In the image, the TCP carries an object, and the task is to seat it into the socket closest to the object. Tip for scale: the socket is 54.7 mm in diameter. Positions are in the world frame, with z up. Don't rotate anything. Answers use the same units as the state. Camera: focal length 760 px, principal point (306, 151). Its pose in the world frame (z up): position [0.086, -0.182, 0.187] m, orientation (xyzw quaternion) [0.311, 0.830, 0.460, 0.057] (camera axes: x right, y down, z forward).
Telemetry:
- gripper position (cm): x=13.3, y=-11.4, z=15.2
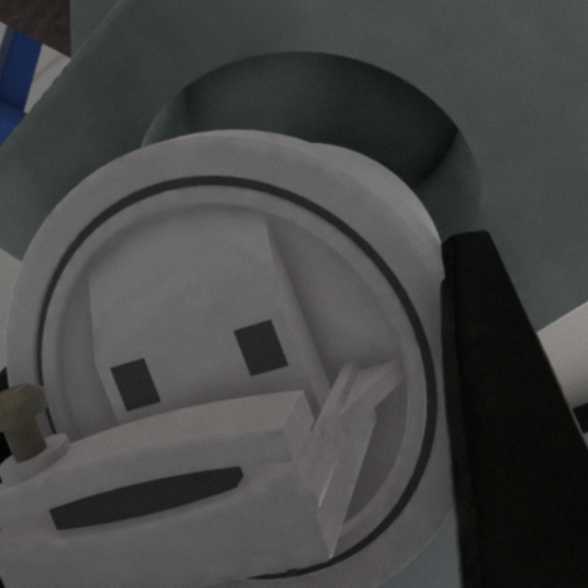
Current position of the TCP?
x=13.3, y=-11.4, z=15.2

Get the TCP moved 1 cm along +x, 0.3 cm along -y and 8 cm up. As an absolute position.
x=14.3, y=-11.7, z=23.2
